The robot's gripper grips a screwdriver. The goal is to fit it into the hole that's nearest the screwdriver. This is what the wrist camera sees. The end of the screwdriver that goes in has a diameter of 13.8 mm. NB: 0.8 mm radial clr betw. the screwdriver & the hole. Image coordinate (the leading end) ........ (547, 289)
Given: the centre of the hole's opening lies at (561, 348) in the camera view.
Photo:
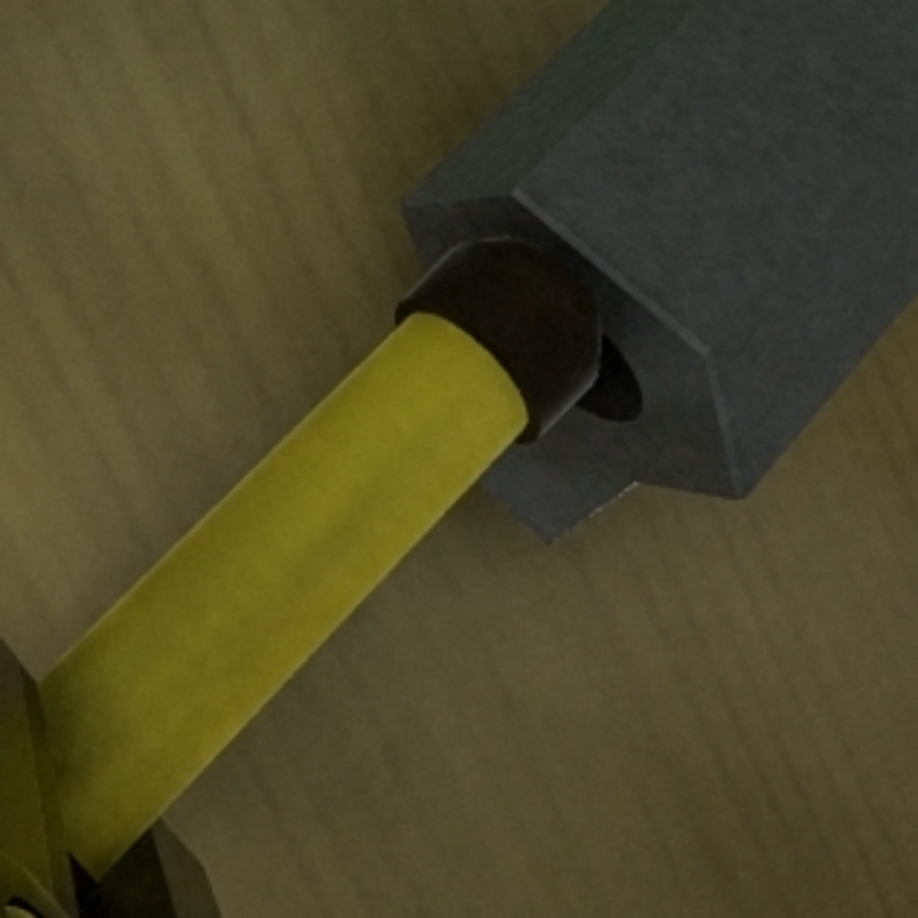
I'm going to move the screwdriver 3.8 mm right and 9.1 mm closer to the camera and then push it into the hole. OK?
Not yet. That move goes the wrong way. Shift the screwdriver 3.8 mm right and 9.1 mm farther from the camera. Then guide it straight in.
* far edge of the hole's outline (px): (535, 374)
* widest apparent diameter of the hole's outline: 201 px
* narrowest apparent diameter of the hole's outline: 78 px
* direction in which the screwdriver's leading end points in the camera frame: [0.69, -0.62, 0.37]
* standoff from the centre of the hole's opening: 1.3 mm
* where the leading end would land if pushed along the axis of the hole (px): (558, 277)
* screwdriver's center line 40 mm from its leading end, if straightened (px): (149, 699)
